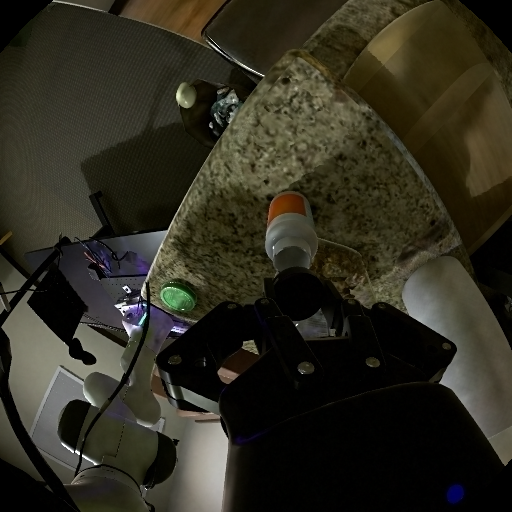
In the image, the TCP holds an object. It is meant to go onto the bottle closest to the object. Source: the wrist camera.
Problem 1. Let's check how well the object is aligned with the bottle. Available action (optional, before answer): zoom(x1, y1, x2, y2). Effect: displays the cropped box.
zoom(240, 230, 360, 350)
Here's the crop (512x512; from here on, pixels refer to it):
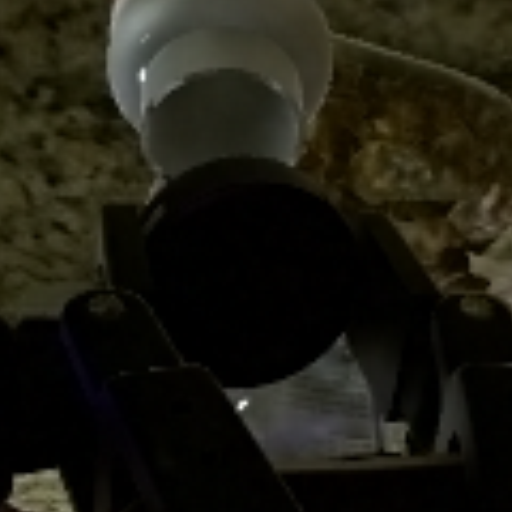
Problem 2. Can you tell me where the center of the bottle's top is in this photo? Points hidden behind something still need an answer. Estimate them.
[222, 136]
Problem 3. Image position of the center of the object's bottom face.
[234, 257]
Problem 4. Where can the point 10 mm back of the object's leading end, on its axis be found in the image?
[245, 282]
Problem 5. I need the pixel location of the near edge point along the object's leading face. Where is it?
[225, 155]
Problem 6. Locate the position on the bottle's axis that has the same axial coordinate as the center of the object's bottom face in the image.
[224, 244]
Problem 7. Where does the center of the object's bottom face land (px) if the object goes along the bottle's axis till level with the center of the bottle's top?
[231, 148]
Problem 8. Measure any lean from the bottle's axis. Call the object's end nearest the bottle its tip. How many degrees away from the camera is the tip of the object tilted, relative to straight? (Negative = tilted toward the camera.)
19°
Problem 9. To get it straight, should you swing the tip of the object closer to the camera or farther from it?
closer
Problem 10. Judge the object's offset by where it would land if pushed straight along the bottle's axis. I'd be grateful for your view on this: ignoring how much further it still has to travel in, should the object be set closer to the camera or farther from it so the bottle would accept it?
closer
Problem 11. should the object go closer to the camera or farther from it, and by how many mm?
closer to the camera, 3.3 mm
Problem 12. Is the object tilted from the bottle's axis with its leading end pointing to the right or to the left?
Left
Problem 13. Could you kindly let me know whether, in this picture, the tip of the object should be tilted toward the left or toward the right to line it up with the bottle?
The tip should be tilted toward the right.
